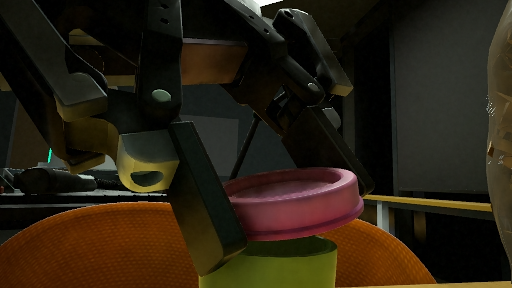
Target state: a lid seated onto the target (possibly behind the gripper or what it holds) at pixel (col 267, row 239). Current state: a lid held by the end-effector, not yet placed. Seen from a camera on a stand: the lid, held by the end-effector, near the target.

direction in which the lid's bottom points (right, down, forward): [0.14, 0.99, 0.05]
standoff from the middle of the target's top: 10.2 mm
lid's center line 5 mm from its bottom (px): (281, 194)
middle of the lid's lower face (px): (283, 209)
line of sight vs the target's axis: 80°
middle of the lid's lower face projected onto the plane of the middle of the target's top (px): (282, 242)
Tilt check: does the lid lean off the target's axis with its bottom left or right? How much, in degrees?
9° right
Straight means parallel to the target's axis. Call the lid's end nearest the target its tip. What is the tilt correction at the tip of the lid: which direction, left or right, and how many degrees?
Left, 9°
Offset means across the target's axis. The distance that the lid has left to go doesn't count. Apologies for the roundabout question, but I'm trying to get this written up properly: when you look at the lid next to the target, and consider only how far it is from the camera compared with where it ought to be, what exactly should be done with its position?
Move it farther from the camera
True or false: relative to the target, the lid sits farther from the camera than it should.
False
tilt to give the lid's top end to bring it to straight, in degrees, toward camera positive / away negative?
-12°
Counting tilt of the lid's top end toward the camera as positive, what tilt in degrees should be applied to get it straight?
-12°
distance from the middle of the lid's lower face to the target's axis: 6.1 mm
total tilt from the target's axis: 15°
